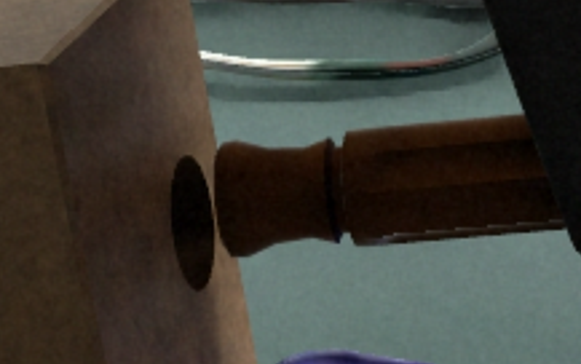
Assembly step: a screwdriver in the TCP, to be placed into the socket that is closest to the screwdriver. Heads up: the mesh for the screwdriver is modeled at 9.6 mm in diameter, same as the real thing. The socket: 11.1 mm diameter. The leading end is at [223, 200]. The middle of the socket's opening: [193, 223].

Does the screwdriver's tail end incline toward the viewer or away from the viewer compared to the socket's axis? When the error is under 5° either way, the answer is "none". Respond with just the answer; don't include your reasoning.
away
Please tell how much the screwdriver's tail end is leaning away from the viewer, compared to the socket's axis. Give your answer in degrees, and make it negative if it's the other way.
7
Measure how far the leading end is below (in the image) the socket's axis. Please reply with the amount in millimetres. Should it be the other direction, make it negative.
-1.6
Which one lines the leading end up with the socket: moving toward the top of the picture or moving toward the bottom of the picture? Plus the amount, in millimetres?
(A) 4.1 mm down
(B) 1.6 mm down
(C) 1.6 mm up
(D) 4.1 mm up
B
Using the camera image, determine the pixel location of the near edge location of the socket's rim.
[171, 225]
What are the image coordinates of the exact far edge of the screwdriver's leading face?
[234, 199]
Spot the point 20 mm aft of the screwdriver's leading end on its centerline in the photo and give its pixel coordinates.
[470, 178]
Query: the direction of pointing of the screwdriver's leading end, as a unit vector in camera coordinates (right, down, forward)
[-0.96, 0.07, 0.27]
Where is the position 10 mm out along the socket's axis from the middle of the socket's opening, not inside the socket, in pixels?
[311, 211]
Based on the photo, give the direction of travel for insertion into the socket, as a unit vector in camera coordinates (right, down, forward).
[-0.92, 0.07, 0.39]
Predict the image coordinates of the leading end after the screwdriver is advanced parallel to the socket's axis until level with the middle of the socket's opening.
[191, 203]
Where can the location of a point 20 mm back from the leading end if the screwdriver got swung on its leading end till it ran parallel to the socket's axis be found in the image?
[464, 176]
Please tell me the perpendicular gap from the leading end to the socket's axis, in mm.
1.6 mm
